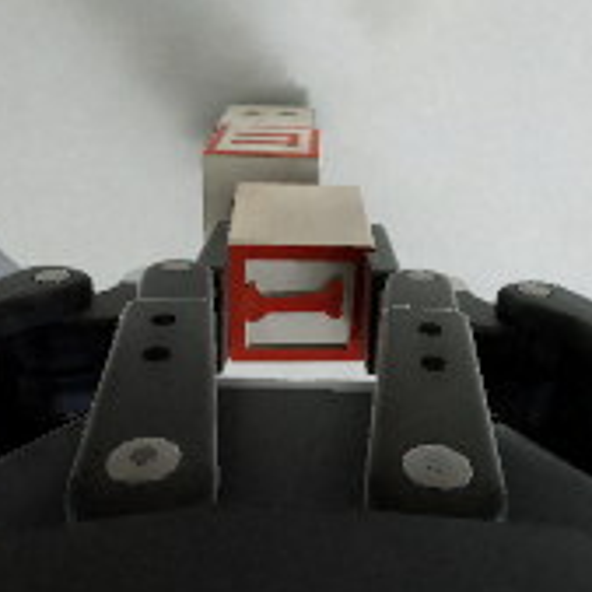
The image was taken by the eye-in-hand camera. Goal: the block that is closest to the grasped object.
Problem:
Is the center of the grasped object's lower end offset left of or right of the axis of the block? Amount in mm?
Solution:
right, 11 mm

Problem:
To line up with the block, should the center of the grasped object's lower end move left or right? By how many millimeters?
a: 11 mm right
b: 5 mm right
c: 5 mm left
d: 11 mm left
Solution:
d

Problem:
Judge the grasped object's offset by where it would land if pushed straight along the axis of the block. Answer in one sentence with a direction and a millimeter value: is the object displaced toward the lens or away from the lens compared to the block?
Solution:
It is displaced 3 mm away from the lens.

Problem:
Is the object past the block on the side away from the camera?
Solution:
Yes

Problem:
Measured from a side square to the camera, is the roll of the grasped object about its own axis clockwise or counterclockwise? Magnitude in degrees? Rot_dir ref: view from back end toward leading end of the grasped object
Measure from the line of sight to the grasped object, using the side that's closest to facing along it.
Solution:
clockwise, 3°
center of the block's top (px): (260,210)
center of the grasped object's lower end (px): (297,236)
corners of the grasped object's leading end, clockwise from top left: (237,181), (360,184), (352,286), (238,285)
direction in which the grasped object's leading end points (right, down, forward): [-0.08, -0.42, 0.90]
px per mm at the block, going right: 3.9
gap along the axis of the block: 5 mm
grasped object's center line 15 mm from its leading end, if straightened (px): (295,263)
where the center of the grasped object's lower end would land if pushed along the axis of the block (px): (298,228)
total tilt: 6°
